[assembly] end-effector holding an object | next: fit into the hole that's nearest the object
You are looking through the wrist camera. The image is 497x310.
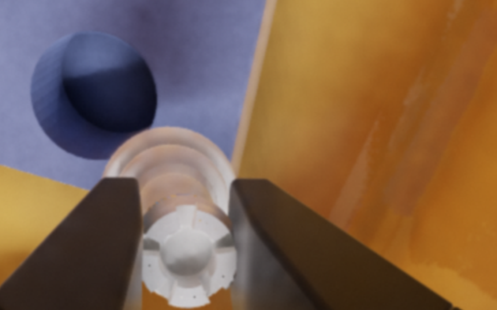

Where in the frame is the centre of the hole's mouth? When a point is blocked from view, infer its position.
[92, 96]
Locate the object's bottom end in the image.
[167, 193]
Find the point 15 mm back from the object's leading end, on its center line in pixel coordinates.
[177, 223]
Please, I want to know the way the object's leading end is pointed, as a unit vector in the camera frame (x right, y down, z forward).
[-0.02, -0.03, 1.00]
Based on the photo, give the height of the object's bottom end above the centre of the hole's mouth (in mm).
21.1
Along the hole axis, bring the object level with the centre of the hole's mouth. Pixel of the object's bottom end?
[196, 147]
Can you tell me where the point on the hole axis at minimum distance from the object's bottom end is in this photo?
[49, 132]
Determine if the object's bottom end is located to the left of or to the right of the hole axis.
right
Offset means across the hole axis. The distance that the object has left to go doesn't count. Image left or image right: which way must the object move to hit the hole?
Image left
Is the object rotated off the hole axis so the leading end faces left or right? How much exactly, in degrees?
16 degrees left
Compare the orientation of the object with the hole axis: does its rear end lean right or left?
right
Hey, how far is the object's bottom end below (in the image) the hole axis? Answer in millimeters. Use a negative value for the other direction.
7.2
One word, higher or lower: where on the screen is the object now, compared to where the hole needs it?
lower
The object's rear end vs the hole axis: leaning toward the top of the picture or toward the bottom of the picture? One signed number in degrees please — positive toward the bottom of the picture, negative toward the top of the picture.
-6
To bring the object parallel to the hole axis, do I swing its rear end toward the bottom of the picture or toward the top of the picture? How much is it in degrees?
6 degrees down
